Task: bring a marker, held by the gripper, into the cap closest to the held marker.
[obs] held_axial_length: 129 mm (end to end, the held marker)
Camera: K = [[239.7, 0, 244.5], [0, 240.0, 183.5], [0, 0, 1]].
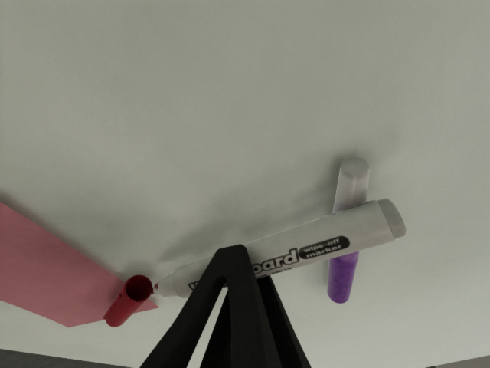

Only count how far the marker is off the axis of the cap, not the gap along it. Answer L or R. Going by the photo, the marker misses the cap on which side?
R
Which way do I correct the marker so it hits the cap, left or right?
left
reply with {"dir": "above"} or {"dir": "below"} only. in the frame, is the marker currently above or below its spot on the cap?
{"dir": "below"}
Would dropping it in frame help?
No
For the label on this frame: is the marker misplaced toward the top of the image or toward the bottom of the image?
Bottom
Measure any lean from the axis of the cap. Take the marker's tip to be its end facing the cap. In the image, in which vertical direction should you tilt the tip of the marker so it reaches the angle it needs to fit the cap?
Down
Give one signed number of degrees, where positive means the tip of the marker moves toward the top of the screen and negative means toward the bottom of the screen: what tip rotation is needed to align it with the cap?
-2
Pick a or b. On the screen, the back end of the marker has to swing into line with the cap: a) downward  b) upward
b
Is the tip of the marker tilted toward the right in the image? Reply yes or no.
no
